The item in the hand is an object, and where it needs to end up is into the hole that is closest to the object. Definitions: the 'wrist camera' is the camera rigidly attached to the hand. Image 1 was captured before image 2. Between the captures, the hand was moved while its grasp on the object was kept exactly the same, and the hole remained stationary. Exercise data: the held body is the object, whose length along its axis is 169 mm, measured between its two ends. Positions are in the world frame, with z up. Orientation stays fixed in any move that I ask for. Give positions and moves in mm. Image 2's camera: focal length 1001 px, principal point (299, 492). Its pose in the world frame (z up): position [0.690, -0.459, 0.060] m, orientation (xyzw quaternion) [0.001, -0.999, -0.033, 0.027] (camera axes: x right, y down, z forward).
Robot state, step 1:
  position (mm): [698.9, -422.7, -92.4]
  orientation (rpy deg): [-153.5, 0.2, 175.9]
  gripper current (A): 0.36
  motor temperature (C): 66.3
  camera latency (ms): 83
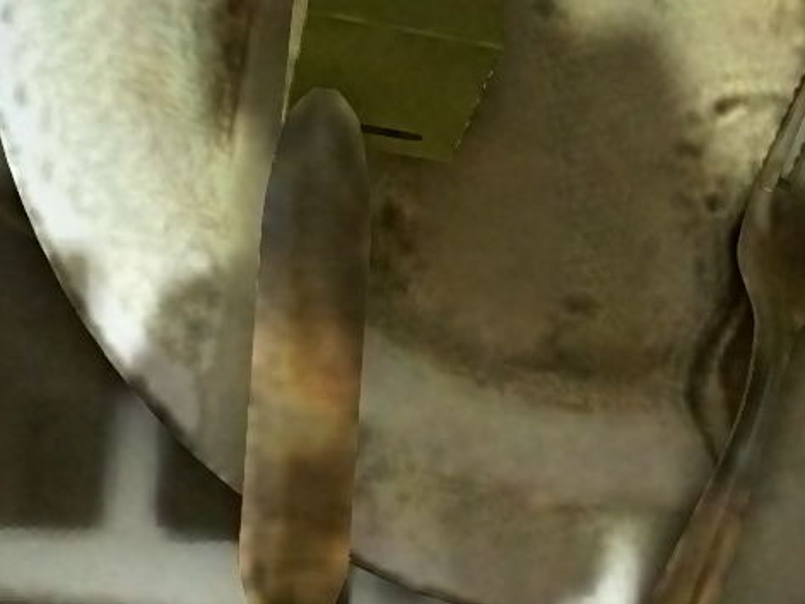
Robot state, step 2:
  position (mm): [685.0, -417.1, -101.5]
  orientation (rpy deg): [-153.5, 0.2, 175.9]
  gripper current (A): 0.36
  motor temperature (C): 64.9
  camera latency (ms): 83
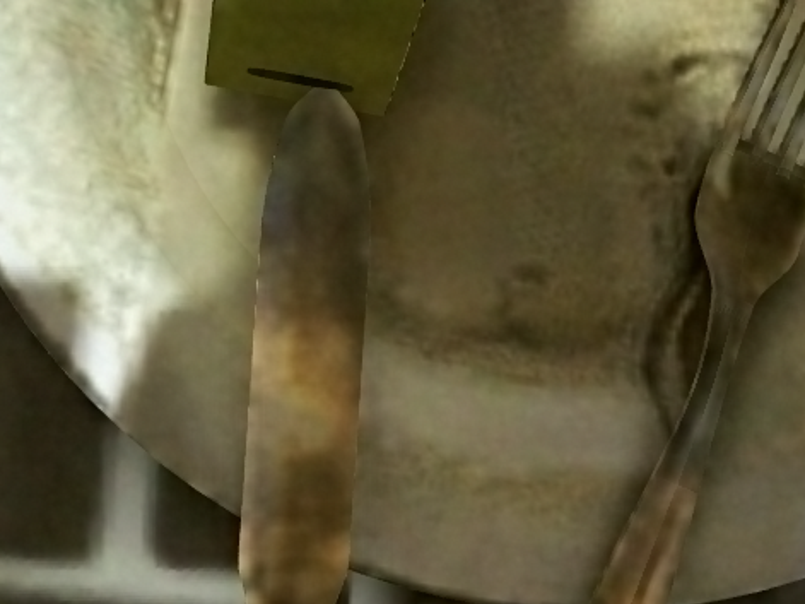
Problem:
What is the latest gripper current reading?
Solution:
0.36 A
